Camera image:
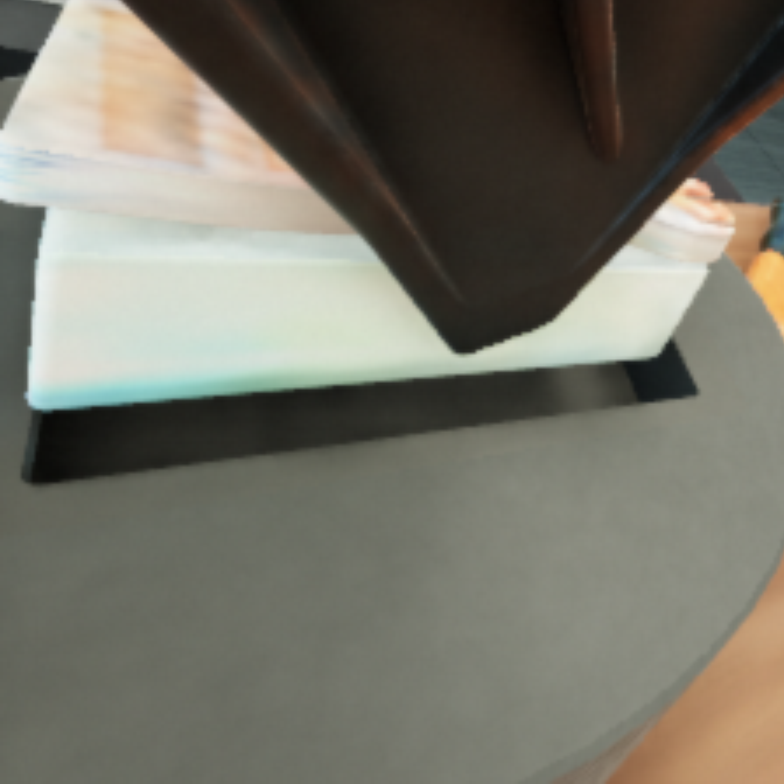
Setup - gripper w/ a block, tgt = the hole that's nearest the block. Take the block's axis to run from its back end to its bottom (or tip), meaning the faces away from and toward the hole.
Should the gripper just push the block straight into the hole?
No. Move the block 4.7 mm right and 3.1 mm towards the camera. Then slide it straight in.

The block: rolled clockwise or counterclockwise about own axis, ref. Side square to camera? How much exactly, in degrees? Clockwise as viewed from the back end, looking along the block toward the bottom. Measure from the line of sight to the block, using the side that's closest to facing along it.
Counterclockwise, 20 degrees

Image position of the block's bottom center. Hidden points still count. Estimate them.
(412, 286)

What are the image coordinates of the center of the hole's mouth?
(441, 314)

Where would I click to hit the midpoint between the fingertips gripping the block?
(475, 235)

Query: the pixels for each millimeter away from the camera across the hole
4.8

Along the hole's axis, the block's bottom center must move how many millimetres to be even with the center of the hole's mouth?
1.2 mm

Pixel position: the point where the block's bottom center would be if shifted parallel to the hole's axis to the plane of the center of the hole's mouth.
(410, 292)
